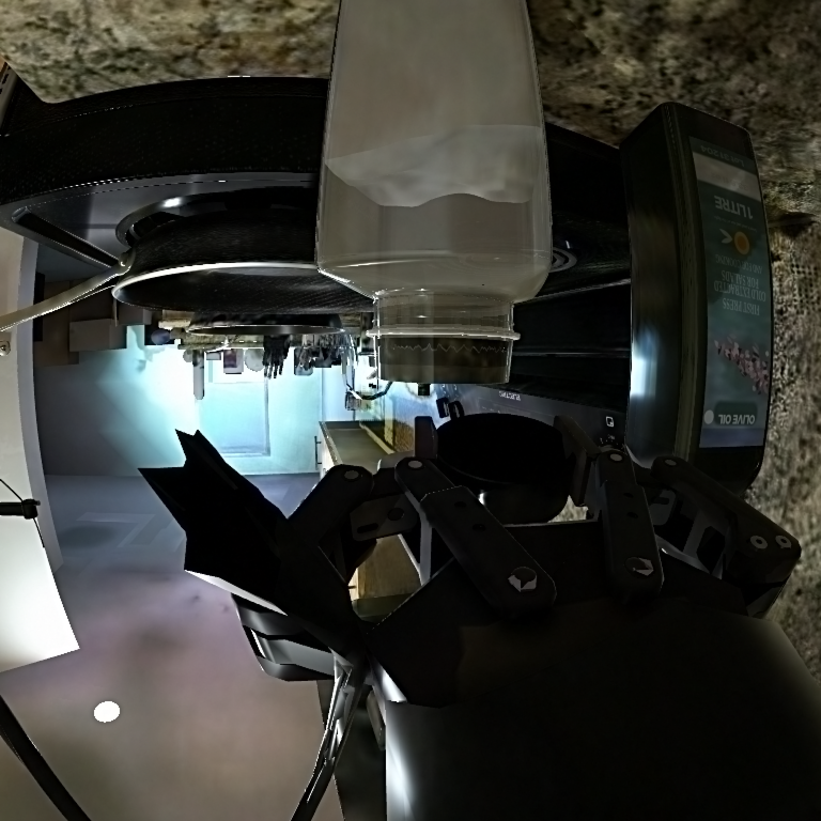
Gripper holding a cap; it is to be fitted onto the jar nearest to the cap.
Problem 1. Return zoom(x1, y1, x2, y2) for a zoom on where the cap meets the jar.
zoom(220, 170, 680, 630)
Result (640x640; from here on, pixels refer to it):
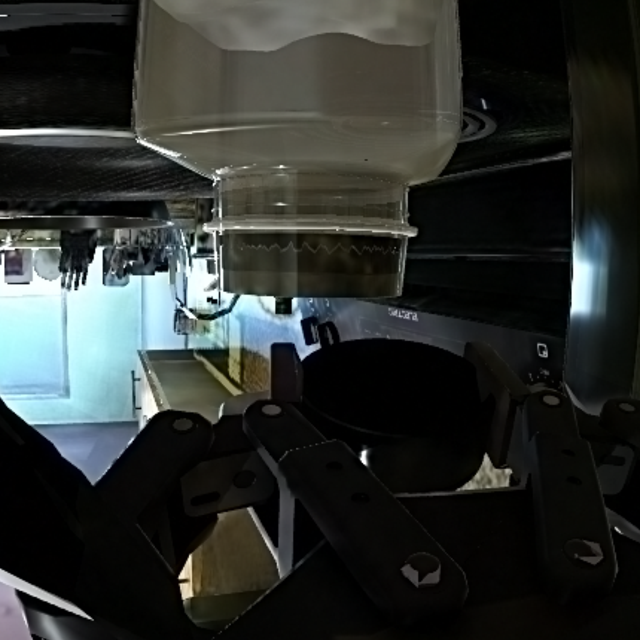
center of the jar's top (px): (309,291)
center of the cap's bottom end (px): (395,380)
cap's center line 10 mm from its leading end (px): (391,412)
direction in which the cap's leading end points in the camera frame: [0.00, -0.91, -0.41]
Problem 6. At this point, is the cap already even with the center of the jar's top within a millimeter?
no
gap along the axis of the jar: 23 mm
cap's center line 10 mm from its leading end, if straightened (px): (393,417)
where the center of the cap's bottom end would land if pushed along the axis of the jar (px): (399,294)
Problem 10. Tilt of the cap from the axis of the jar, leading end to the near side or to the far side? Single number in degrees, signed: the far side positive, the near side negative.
-16
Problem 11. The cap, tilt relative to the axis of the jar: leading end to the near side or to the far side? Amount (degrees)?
16° to the near side
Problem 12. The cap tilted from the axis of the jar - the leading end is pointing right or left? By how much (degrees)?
2° right
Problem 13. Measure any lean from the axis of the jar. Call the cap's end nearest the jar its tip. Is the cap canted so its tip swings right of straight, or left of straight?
Right
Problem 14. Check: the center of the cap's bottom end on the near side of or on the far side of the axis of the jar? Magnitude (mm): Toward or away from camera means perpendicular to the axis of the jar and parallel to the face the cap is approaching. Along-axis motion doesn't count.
Unclear from this view: probably between 14 mm to the near side and 3 mm to the far side. A closer look or another angle would help.
